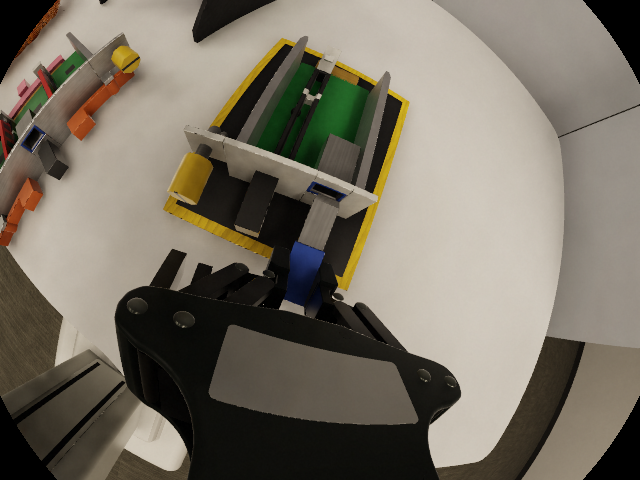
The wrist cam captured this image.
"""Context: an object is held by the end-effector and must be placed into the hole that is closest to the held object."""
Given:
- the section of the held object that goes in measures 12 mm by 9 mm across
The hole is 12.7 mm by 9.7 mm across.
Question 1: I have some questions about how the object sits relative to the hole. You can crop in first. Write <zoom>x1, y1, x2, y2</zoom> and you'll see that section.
<zoom>230, 150, 390, 310</zoom>
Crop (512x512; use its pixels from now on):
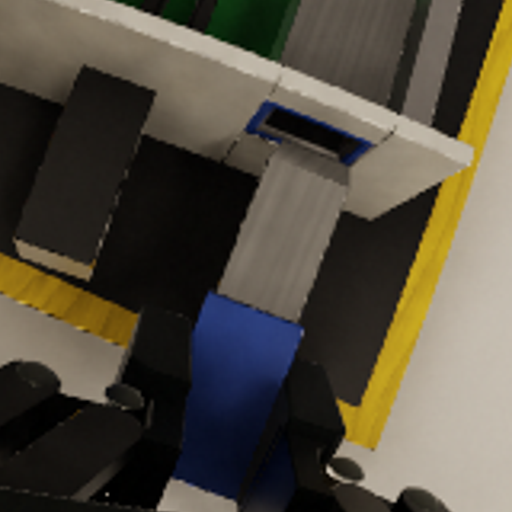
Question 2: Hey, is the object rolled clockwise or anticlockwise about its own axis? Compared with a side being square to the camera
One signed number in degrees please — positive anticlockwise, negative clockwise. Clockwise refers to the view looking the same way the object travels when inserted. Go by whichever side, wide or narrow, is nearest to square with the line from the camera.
-3
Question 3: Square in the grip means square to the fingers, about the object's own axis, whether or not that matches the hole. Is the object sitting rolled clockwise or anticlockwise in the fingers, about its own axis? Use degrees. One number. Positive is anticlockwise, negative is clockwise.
8
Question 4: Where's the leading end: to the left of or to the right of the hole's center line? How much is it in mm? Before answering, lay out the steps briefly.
Leading end at (314, 156), hole at (307, 137)
Gap along the axis ≈ 3.7 mm
Pushed straight in, it lands at (321, 133)
Its miss has a component of 12.2 px to the right
Scale that way ≈ 6.88 px/mm
Offset = 12.2 / 6.88 = 1.8 mm
Final answer: Right, 1.8 mm
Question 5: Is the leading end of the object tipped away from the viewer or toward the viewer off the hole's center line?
Toward
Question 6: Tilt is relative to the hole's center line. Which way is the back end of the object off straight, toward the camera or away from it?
Away from the camera, by 12°.
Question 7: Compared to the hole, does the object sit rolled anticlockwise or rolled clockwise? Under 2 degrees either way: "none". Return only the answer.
Anticlockwise
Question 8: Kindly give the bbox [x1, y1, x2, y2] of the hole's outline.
[256, 108, 361, 163]
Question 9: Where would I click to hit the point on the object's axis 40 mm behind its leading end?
(213, 417)
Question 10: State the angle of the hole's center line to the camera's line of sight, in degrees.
67 degrees
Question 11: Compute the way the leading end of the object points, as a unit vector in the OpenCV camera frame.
[0.36, -0.93, -0.01]
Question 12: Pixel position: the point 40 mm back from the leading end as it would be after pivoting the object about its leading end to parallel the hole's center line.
(229, 429)
